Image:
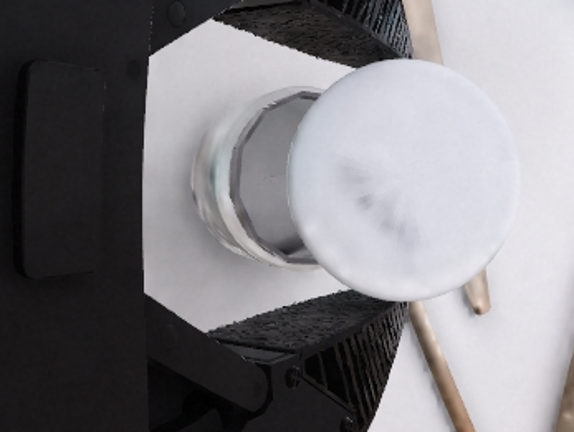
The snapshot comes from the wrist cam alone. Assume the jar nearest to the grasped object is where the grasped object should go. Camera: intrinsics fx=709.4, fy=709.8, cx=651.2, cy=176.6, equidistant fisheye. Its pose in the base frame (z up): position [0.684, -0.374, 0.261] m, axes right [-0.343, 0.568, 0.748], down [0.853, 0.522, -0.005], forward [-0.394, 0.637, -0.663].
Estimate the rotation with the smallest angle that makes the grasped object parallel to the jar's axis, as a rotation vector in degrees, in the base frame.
[-15, -10, 0]

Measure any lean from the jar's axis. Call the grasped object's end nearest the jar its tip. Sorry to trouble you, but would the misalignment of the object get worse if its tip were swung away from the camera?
Yes

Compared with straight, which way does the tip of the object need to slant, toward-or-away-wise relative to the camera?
Toward the camera

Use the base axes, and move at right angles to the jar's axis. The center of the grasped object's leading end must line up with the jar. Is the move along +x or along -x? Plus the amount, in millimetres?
+x, 3 mm

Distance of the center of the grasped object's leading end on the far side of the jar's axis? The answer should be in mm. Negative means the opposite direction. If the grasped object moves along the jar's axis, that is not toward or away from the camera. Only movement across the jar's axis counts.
6

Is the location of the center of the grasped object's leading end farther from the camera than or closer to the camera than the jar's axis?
Farther

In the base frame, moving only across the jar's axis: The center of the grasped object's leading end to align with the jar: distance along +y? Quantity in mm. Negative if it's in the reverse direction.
-6

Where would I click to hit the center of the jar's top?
[316, 178]

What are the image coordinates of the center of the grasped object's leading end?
[401, 180]

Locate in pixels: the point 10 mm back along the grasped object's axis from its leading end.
[408, 180]

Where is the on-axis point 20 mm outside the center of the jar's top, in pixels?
[341, 178]

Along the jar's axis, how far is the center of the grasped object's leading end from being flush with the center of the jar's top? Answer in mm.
44 mm

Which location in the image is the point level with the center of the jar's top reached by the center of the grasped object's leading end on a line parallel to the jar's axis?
[335, 180]

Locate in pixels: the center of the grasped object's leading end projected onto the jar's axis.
[378, 178]
